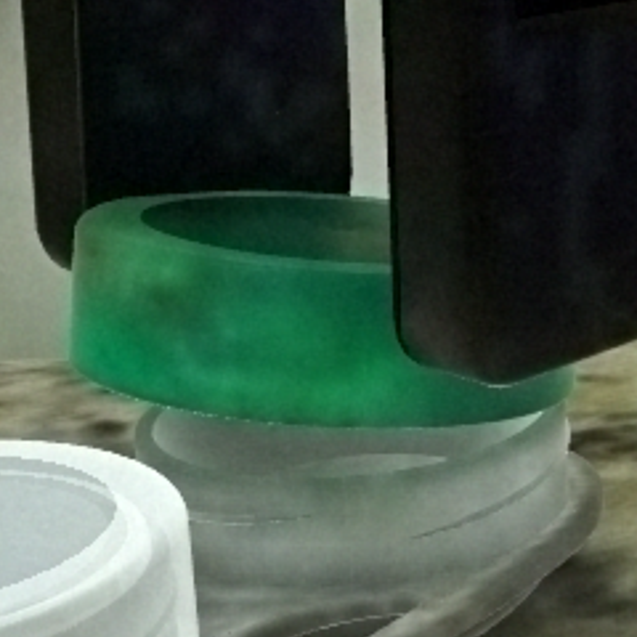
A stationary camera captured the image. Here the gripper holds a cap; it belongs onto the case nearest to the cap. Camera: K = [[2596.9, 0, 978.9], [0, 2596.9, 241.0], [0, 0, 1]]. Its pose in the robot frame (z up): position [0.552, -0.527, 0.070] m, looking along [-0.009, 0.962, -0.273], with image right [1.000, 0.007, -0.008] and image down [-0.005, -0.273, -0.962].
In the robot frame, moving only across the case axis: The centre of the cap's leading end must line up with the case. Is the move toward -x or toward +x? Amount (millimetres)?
+x, 0.8 mm
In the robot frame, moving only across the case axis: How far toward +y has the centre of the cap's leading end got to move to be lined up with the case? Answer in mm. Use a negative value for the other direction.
2.3
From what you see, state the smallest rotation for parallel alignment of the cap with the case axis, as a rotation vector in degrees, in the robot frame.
[7, -7, 0]
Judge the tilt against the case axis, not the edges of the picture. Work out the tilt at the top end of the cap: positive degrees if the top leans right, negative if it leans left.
+9°
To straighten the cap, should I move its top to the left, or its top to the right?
Top to the left
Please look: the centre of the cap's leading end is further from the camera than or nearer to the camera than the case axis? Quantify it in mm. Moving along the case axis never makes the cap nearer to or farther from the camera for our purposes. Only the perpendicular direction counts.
Nearer, 2.0 mm
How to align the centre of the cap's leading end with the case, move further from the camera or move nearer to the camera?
Further
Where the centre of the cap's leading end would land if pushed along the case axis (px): [330, 420]
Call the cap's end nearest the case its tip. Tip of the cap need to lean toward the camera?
No
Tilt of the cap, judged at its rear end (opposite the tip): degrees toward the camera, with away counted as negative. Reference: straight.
-5°
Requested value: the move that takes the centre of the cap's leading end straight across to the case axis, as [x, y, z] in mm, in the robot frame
[0.8, 2.3, 0.0]
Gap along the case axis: 3.3 mm
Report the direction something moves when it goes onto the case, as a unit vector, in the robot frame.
[0.00, 0.00, -1.00]
